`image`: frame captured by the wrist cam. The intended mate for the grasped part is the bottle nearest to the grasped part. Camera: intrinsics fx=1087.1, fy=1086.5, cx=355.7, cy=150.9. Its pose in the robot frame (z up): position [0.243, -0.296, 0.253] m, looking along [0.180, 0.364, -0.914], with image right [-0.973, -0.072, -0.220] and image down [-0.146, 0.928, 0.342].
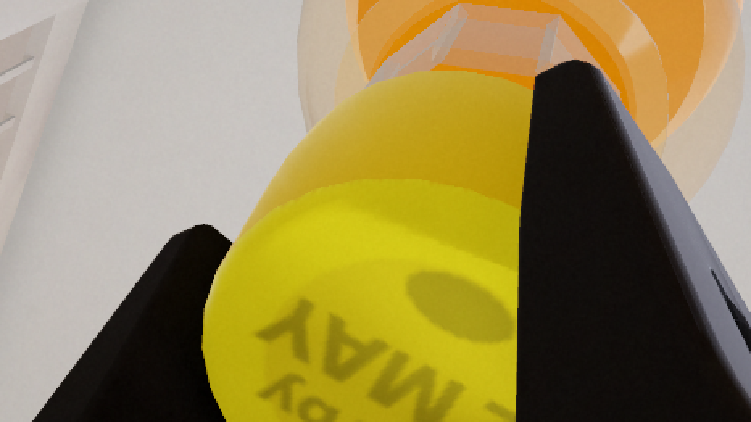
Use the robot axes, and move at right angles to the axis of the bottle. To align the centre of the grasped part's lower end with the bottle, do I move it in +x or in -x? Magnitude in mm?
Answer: 0.6 mm -x

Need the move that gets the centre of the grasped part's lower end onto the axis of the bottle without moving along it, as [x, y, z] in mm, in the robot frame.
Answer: [-0.6, -2.8, 0.0]

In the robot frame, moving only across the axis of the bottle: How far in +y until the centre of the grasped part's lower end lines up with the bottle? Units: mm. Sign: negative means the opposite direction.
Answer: -2.8

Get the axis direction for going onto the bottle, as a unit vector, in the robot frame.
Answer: [0.00, 0.00, -1.00]

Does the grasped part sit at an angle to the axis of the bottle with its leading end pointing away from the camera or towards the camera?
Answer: Towards

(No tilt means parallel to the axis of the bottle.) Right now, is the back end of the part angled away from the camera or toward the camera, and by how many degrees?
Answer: Away from the camera, 5 degrees

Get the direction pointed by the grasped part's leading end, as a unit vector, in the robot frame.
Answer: [-0.01, -0.08, -1.00]

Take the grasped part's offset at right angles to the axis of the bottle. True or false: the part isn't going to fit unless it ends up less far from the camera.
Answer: True
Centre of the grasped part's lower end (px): (454, 239)
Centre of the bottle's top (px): (474, 183)
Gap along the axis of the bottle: 4.9 mm
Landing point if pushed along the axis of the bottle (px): (462, 214)
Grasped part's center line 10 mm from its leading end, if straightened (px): (434, 301)
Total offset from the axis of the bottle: 2.9 mm
